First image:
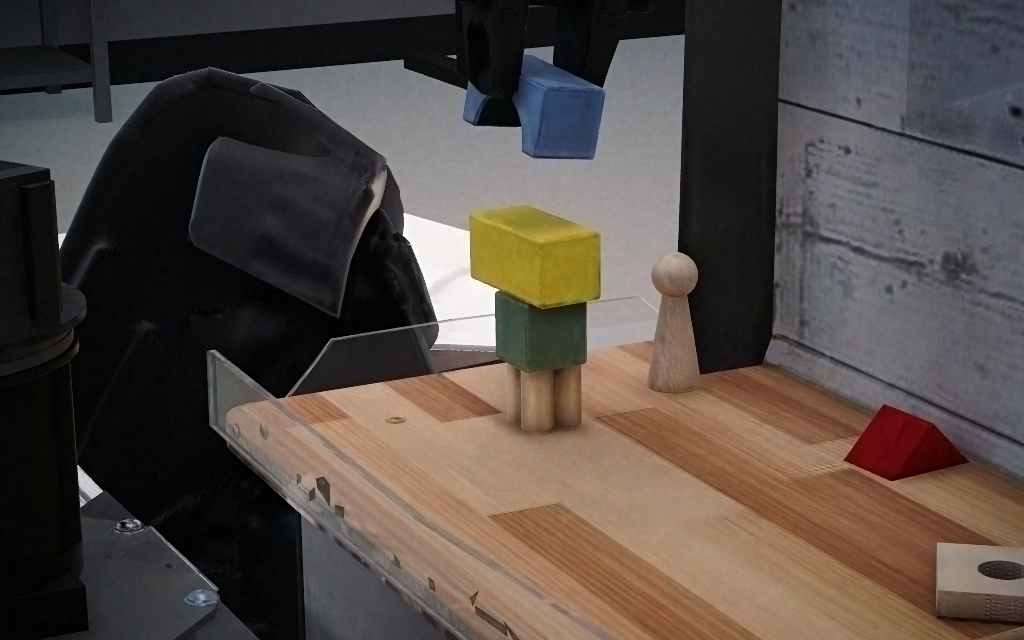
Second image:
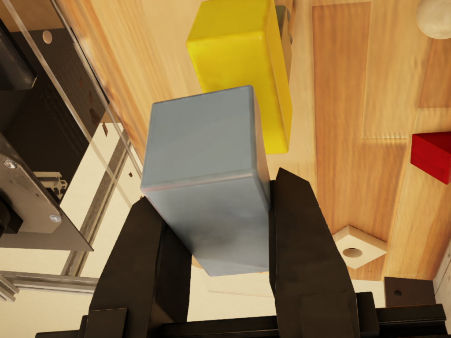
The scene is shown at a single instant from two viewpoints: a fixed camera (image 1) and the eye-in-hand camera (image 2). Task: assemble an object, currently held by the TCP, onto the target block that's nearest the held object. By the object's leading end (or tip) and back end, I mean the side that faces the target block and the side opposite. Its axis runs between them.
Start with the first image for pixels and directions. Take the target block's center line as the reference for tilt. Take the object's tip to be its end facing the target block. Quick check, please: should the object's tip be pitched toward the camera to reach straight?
Yes

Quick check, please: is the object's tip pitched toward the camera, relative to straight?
No

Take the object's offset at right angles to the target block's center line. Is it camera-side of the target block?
No.

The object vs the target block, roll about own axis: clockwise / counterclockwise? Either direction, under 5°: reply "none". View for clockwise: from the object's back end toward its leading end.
none

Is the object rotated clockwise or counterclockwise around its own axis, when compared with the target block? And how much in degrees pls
counterclockwise, 1°
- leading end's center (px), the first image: (526, 139)
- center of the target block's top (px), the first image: (533, 221)
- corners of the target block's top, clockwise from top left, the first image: (467, 212), (527, 203), (602, 231), (540, 240)
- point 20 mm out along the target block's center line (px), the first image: (533, 173)
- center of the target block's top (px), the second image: (241, 105)
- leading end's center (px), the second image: (227, 155)
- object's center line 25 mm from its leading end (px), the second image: (227, 223)
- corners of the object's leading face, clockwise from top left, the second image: (150, 101), (252, 81), (285, 195), (210, 205)
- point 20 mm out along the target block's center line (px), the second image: (233, 142)
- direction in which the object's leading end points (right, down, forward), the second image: [0.00, -0.82, 0.57]
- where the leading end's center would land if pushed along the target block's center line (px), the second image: (241, 90)
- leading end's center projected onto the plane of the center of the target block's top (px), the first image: (527, 217)

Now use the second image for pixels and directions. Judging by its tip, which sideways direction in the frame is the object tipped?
Left

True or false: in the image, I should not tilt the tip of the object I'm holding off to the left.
True
